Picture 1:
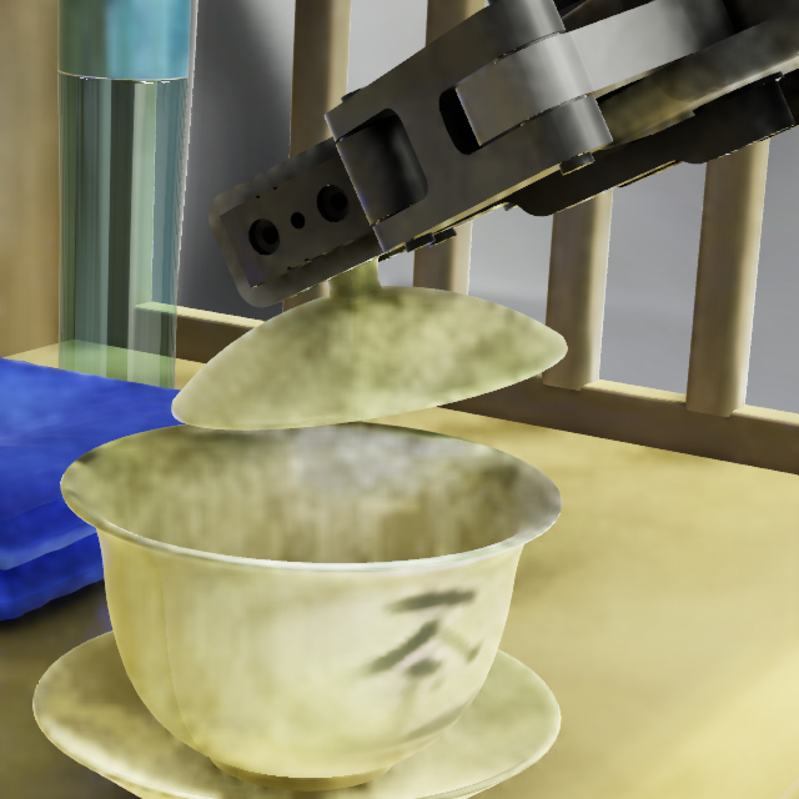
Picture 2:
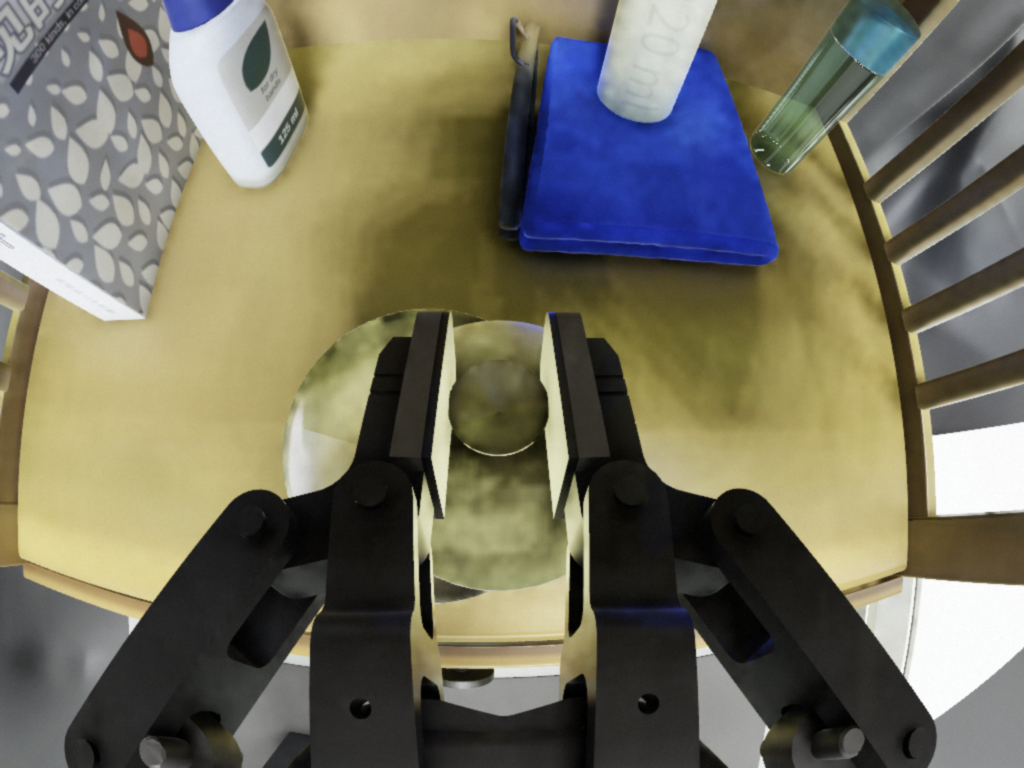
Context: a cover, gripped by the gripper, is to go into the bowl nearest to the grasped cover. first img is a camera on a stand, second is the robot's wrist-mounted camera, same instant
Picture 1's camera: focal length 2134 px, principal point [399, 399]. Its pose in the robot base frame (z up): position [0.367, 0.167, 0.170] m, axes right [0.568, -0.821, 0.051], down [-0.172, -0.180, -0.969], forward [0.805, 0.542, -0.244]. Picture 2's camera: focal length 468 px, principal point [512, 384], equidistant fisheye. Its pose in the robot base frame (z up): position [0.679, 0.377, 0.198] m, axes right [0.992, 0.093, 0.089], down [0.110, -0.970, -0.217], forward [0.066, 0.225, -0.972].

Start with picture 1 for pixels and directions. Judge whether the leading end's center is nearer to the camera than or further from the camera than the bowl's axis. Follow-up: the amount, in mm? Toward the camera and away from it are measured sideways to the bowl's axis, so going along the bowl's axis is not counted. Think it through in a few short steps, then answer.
Leading end at [369, 378], bowl at [311, 486]
Gap along the axis ≈ 15.9 mm
Pushed straight in, it lands at [365, 459]
Its miss has a component of 29.1 px further from the camera
Scale that way ≈ 1.51 px/mm
Offset = 29.1 / 1.51 = 19.3 mm
Answer: Further, 19.3 mm
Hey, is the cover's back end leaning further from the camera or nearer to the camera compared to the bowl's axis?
Further
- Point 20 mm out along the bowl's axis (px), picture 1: [315, 378]
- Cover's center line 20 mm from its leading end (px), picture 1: [352, 273]
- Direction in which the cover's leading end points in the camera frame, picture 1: [0.16, 0.97, 0.20]
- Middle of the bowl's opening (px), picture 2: [422, 453]
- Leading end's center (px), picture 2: [499, 445]
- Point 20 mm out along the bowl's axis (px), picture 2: [414, 447]
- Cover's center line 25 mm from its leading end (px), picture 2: [498, 411]
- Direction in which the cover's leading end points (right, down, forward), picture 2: [-0.02, 0.41, 0.91]
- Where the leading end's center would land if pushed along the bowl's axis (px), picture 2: [495, 450]
